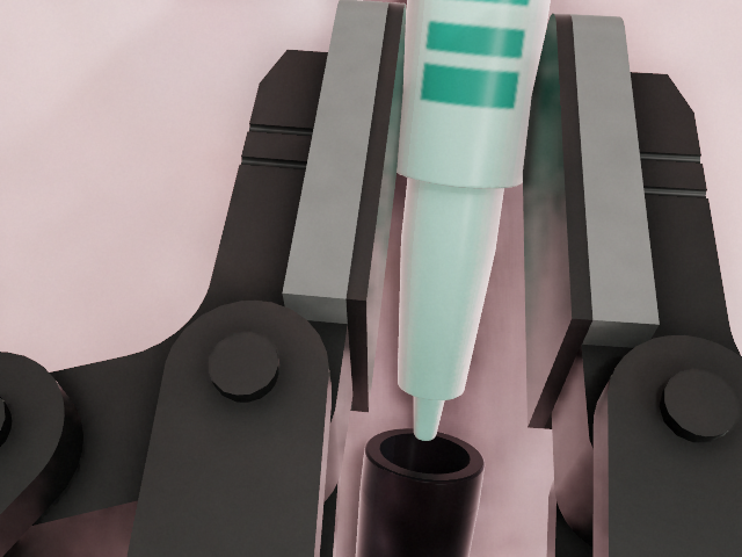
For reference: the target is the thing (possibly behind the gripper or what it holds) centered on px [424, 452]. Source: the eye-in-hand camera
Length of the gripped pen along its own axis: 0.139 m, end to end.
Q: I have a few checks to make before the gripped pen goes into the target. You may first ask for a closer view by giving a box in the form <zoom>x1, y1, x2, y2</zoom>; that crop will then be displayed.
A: <zoom>260, 180, 580, 500</zoom>
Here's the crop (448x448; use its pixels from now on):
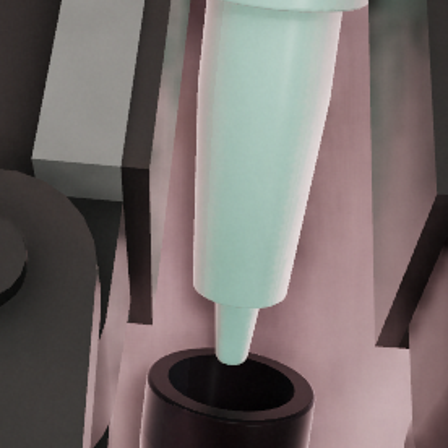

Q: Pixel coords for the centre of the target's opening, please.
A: [231, 381]

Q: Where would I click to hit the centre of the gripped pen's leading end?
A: [230, 360]

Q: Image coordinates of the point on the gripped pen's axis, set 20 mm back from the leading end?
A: [254, 170]

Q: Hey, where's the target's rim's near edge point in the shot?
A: [227, 410]

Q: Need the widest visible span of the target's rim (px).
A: 127 px

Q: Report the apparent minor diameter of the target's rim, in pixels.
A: 54 px

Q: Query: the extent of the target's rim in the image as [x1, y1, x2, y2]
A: [167, 354, 294, 411]

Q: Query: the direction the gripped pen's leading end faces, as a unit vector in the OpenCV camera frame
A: [-0.09, 0.94, 0.32]

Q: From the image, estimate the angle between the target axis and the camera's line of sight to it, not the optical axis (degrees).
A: 65°

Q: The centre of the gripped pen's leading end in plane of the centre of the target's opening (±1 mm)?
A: yes

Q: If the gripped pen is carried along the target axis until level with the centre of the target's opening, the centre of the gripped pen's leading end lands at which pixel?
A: [229, 368]

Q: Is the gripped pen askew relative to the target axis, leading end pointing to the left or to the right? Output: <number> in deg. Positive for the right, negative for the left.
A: 0

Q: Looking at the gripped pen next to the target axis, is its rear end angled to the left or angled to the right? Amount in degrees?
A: 0°

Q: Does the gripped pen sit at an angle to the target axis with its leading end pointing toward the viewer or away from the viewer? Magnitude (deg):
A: away, 5°

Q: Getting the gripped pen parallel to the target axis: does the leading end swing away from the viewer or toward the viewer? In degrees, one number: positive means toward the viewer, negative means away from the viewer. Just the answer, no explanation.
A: 5

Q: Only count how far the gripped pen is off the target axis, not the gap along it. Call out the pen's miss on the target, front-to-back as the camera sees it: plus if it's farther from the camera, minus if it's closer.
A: +3.0 mm

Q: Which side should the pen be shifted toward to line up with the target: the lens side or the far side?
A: the lens side
